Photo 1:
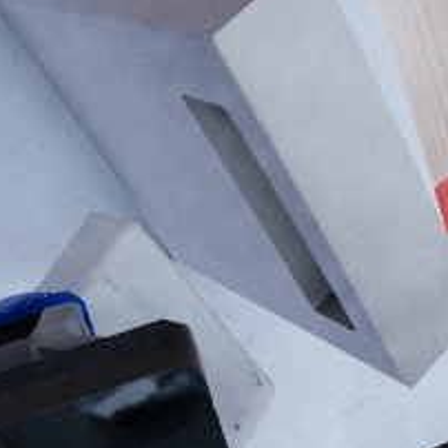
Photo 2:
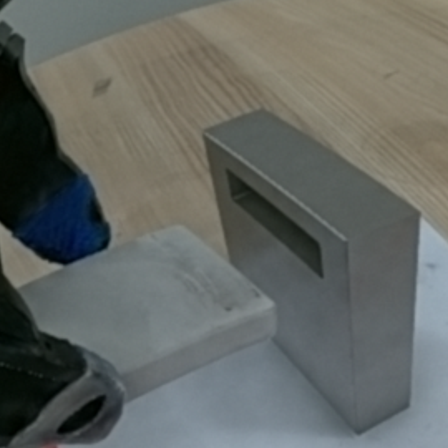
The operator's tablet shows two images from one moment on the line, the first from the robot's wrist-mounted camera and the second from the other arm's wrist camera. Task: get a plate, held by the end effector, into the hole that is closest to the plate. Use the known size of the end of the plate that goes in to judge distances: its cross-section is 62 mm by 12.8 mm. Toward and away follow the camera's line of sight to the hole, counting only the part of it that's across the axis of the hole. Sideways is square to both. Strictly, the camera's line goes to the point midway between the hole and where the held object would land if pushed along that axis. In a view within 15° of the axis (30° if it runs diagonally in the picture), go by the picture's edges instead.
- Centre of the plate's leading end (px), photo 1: (195, 303)
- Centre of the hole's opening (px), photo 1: (275, 220)
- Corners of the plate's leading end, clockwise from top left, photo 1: (95, 205), (138, 213), (283, 389), (241, 376)
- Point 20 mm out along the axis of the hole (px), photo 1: (206, 288)
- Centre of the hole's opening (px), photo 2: (270, 218)
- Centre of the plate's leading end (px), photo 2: (227, 274)
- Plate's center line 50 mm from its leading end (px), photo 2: (85, 332)
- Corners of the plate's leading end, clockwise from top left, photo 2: (184, 221), (281, 304), (278, 336), (184, 250)
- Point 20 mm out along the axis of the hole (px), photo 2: (216, 242)
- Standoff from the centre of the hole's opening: 21 mm
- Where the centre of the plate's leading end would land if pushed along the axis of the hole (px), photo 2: (284, 247)
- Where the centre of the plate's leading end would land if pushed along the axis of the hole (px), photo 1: (264, 234)
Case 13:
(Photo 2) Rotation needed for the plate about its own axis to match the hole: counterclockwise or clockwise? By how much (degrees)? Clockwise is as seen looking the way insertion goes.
Counterclockwise, 1 deg
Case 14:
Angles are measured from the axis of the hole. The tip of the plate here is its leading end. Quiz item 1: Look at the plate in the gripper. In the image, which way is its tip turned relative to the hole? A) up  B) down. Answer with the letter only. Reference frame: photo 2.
B
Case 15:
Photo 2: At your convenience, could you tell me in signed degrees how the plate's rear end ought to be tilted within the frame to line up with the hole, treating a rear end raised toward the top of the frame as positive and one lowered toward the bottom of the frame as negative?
-7°
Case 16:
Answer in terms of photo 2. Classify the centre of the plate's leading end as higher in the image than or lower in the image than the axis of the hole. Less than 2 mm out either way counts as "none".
Lower
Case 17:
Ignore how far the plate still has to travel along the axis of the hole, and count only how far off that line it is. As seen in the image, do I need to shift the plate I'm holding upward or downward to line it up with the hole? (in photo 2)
upward
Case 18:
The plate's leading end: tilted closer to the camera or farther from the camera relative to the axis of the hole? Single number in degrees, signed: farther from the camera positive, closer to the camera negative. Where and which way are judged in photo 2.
11
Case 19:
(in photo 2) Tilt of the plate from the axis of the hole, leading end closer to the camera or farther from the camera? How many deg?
Farther, 11 deg
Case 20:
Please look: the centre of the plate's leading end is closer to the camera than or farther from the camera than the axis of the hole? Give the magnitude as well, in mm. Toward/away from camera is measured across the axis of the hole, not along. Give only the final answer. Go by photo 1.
Farther, 11 mm
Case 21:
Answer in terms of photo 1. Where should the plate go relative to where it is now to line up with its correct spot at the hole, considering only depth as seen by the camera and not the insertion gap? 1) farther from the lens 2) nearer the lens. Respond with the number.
2
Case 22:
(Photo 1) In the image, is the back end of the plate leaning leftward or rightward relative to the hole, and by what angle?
Rightward, 11°
